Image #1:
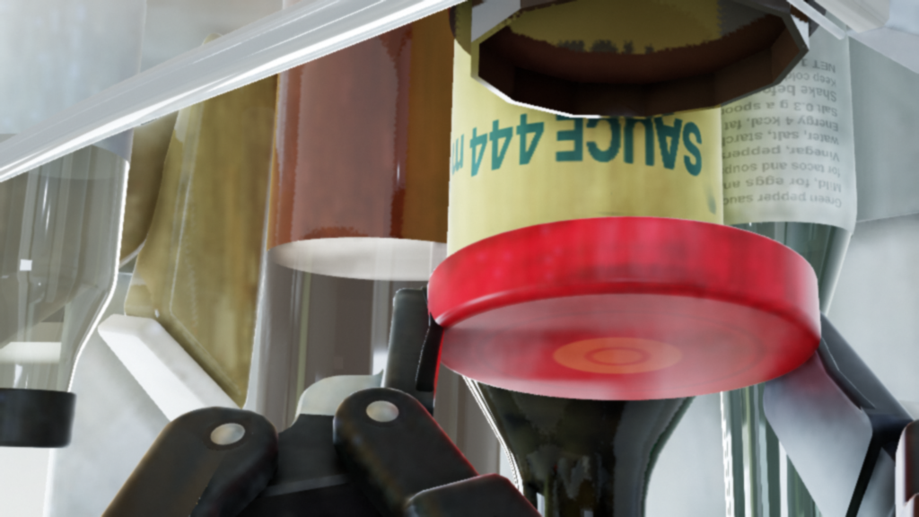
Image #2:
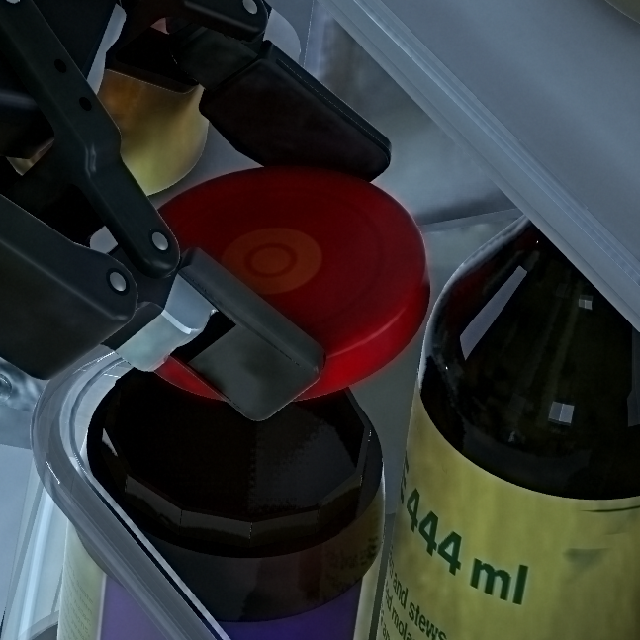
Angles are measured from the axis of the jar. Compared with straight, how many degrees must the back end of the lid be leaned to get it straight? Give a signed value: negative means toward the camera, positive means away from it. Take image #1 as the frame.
+11.9°
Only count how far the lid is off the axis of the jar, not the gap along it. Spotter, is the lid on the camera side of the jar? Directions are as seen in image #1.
No
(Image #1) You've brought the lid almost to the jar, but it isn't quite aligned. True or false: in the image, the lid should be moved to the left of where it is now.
False
